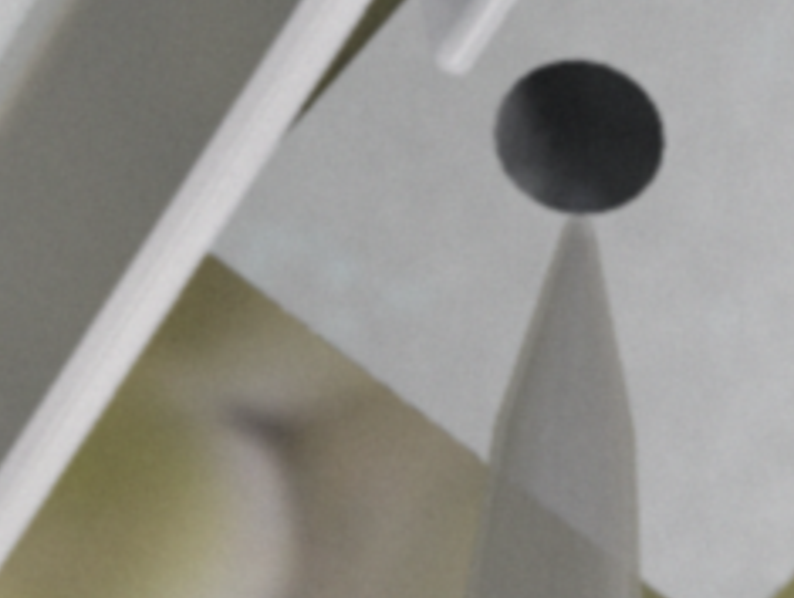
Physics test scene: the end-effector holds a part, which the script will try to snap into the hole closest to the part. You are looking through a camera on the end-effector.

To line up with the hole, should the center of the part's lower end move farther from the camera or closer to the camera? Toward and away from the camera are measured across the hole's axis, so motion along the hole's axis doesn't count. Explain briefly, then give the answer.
Leading end at (578, 227), hole at (578, 137)
Gap along the axis ≈ 1.3 mm
Pushed straight in, it lands at (580, 218)
Its miss has a component of 78.2 px farther from the camera
Scale that way ≈ 13.12 px/mm
Offset = 78.2 / 13.12 = 6.0 mm
Final answer: closer
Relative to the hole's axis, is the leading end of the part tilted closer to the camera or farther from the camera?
farther
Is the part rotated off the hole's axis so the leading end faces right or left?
left
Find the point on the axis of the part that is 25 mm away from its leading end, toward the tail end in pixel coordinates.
(569, 369)
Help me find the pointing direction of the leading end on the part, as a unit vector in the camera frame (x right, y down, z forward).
[0.04, -0.23, 0.97]
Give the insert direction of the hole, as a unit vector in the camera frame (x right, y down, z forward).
[0.11, -0.35, 0.93]
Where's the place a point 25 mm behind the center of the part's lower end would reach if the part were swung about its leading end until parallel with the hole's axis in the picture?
(537, 414)
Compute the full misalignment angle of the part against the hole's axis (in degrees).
8
